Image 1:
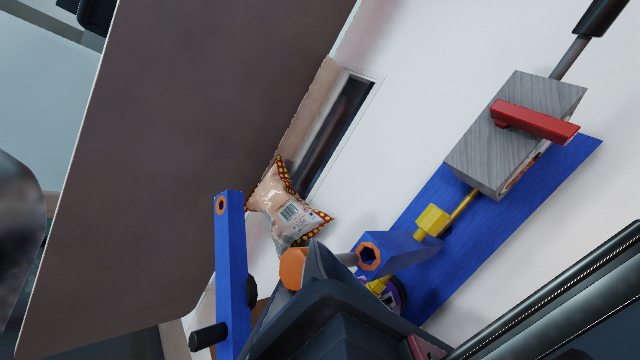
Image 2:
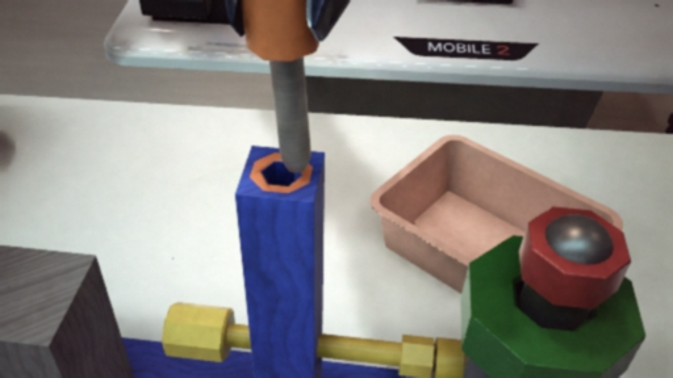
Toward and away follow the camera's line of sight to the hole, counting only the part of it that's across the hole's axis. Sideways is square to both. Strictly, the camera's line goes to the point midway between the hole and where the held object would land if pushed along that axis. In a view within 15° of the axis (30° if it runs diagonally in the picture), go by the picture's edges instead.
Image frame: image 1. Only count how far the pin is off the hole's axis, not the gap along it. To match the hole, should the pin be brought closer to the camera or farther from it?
Closer

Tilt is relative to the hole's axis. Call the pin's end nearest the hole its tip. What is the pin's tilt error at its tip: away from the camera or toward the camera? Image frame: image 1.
The tip is off by 4° away from the camera.
